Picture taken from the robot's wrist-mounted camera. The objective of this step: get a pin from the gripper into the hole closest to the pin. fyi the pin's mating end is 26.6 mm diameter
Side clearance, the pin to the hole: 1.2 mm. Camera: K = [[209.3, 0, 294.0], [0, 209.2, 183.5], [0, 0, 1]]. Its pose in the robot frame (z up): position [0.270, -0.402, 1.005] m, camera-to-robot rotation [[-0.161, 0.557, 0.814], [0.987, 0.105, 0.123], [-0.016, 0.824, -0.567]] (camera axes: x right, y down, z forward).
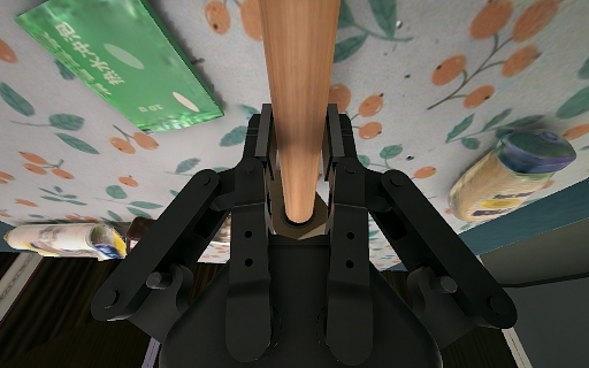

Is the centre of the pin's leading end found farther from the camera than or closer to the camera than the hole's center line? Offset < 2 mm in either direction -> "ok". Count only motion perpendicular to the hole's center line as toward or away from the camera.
ok

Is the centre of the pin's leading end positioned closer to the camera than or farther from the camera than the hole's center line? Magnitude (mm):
0.0 mm

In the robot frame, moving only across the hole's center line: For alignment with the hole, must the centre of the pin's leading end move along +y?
No

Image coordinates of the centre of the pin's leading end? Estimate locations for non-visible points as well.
[299, 210]

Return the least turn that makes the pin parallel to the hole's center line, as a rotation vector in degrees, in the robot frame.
[0, -2, 2]

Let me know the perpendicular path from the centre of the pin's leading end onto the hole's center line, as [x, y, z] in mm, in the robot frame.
[0.4, -1.8, 0.2]

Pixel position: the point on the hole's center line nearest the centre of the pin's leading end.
[297, 210]

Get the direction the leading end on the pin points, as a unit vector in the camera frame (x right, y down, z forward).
[0.02, 0.54, 0.84]

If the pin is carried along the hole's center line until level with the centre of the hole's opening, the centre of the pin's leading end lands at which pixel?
[299, 212]

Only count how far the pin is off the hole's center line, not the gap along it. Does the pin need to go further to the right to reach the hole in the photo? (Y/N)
N

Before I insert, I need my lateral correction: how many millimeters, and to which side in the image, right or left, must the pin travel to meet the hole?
1.8 mm, left

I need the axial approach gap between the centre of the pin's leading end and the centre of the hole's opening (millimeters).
4.0 mm

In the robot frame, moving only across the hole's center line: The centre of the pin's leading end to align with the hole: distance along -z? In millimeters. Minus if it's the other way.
-0.2

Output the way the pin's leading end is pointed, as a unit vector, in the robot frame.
[0.98, 0.18, -0.03]

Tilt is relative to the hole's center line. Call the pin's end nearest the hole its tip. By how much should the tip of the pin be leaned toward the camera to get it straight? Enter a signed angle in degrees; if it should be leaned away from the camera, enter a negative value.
2°

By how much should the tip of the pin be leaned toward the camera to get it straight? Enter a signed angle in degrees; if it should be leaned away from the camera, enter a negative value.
2°

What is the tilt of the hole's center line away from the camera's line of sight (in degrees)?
27 degrees

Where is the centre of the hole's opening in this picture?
[297, 212]

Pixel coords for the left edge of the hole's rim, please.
[282, 213]
